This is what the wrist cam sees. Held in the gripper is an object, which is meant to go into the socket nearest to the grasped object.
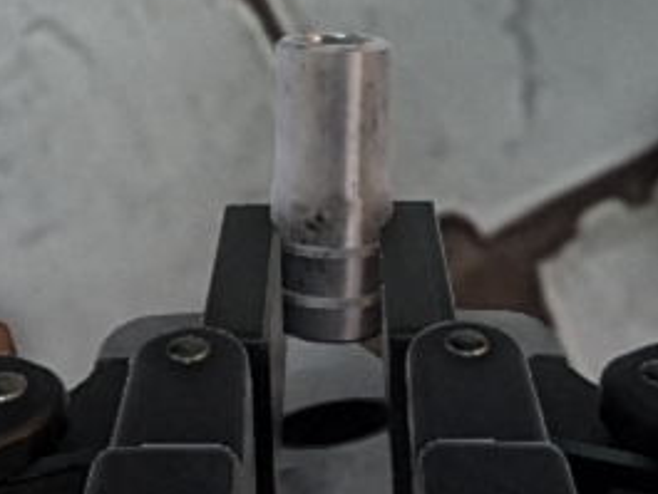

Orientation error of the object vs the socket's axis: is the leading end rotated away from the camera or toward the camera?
away
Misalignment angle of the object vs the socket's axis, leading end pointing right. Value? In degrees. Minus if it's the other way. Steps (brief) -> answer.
Leading end at (330, 323)
30 mm back along its center line: (332, 105)
If it were straight, that would be at (293, 105)
The difference has a component of 38.4 px right
At about 7.23 px/mm, that's 38.4 / 7.23 = 5.3 mm
Its back end leans asin(5.3 / 30) = 10° that way, so its leading end points left
Answer: -10
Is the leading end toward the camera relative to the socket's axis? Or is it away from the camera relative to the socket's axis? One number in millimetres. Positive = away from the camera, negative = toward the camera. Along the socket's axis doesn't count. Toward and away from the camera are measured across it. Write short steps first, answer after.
Leading end at (330, 323), socket at (332, 422)
Gap along the axis ≈ 13.4 mm
Pushed straight in, it lands at (347, 423)
Its miss has a component of 3.7 px toward the camera
Scale that way ≈ 2.32 px/mm
Offset = 3.7 / 2.32 = 1.6 mm
Answer: -1.6
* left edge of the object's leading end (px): (269, 322)
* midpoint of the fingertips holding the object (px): (330, 267)
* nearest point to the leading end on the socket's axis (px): (315, 323)
